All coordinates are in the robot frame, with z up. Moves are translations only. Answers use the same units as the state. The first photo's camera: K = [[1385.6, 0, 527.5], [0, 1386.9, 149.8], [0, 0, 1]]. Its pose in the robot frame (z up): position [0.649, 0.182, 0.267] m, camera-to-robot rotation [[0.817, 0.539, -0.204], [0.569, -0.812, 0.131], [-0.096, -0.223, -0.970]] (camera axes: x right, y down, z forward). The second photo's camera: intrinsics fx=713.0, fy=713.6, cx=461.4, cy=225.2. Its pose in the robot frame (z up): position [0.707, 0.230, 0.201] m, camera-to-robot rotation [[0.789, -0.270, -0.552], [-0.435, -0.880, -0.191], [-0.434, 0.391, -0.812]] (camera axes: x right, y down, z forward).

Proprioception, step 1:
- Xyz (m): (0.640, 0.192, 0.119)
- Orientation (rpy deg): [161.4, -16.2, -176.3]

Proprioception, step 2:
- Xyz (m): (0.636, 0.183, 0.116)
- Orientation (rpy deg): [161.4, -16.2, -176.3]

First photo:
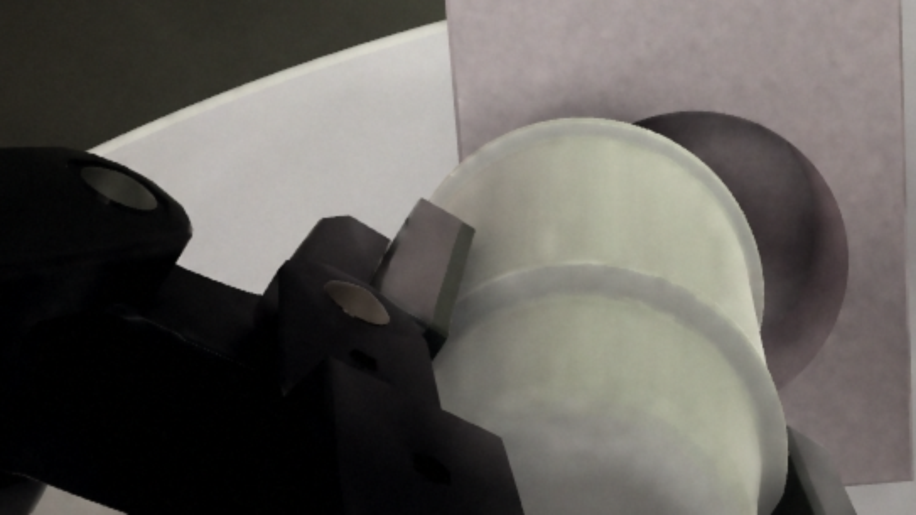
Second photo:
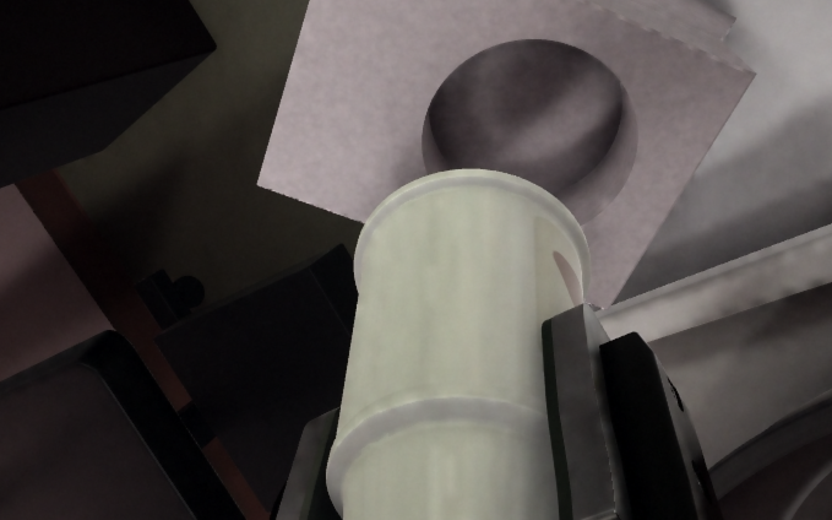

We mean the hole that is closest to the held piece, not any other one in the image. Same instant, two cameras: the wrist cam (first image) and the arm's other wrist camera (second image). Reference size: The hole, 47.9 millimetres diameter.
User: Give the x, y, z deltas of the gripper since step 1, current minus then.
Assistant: (-0.004, -0.009, -0.003)

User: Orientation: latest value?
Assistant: [161.4, -16.2, -176.3]

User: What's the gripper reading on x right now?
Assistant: 0.636 m

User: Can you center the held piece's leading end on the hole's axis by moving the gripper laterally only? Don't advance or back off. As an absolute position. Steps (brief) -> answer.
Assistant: Now at (0.636, 0.183, 0.116)
Move by (0.017, 0.007, -0.004)
x: 0.636 + 0.017 = 0.653
y: 0.183 + 0.007 = 0.190
z: 0.116 - 0.004 = 0.112
So: (0.653, 0.190, 0.112)
